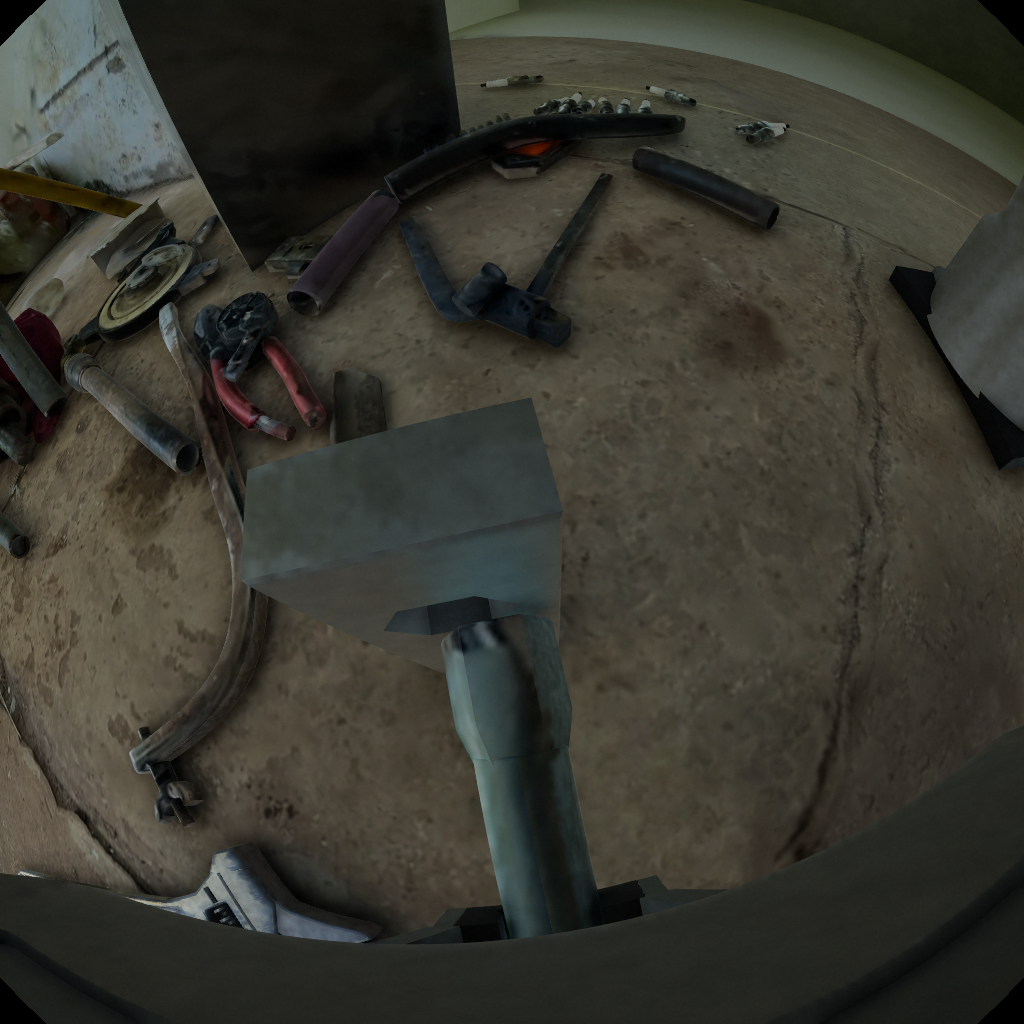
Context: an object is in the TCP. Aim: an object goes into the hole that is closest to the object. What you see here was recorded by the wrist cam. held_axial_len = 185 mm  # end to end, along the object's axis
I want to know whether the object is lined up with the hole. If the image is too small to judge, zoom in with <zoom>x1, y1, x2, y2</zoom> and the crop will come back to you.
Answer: <zoom>250, 480, 690, 920</zoom>
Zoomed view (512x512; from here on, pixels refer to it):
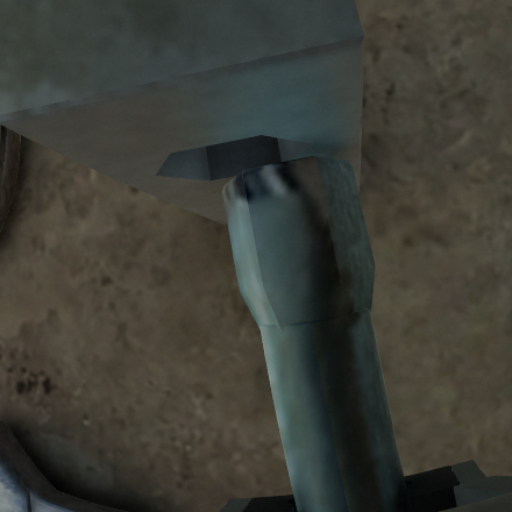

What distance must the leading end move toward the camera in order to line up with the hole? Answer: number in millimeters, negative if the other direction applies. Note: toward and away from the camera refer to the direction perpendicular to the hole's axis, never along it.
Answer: 10.5

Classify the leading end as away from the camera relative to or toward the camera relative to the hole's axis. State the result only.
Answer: away

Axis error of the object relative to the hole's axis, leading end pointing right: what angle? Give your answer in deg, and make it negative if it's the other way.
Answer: 1

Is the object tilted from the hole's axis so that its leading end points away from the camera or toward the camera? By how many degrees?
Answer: 0°
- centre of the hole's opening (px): (232, 160)
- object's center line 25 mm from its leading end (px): (307, 293)
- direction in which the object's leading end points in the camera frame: [-0.18, -0.89, 0.42]
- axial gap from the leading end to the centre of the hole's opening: 1.9 mm
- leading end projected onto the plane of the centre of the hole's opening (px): (283, 164)
